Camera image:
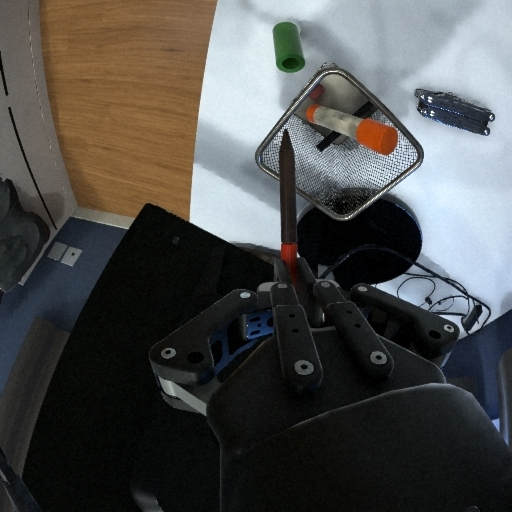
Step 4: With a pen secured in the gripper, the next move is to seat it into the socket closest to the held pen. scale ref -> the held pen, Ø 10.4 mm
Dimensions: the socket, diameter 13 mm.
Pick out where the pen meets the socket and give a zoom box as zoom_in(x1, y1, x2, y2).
zoom_in(190, 40, 360, 210)
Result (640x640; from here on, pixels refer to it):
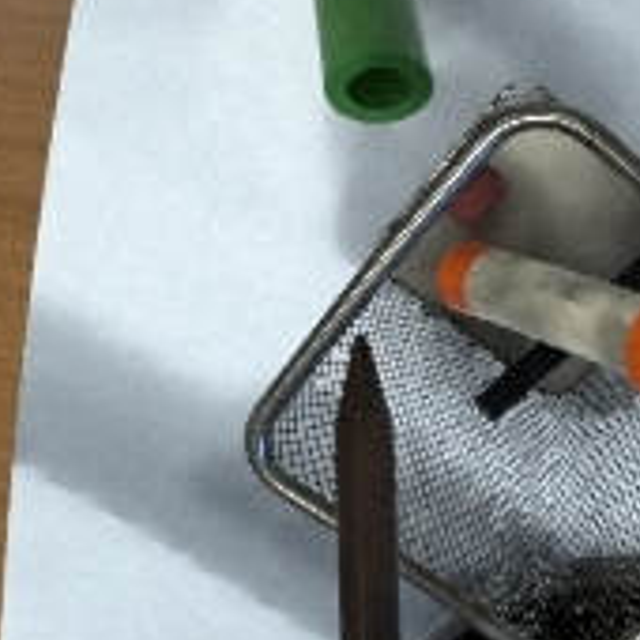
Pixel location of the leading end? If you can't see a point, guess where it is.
[359, 335]
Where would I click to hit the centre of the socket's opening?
[379, 89]
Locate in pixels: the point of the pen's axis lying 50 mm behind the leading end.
[370, 618]
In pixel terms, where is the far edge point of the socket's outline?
[381, 109]
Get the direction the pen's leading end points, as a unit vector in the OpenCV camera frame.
[-0.03, -0.99, -0.14]
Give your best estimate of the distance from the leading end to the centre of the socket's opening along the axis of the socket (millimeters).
61.6 mm
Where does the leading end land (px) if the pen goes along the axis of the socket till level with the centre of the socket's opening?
[335, 92]
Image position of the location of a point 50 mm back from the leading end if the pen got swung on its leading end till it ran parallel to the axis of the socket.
[379, 607]
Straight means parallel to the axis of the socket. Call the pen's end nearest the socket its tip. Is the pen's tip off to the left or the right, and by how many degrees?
The right, 2°
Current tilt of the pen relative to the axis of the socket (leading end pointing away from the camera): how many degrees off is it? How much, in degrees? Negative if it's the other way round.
-12
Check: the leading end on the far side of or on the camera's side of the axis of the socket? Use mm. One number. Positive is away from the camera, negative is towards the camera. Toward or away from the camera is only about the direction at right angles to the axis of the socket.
0.0
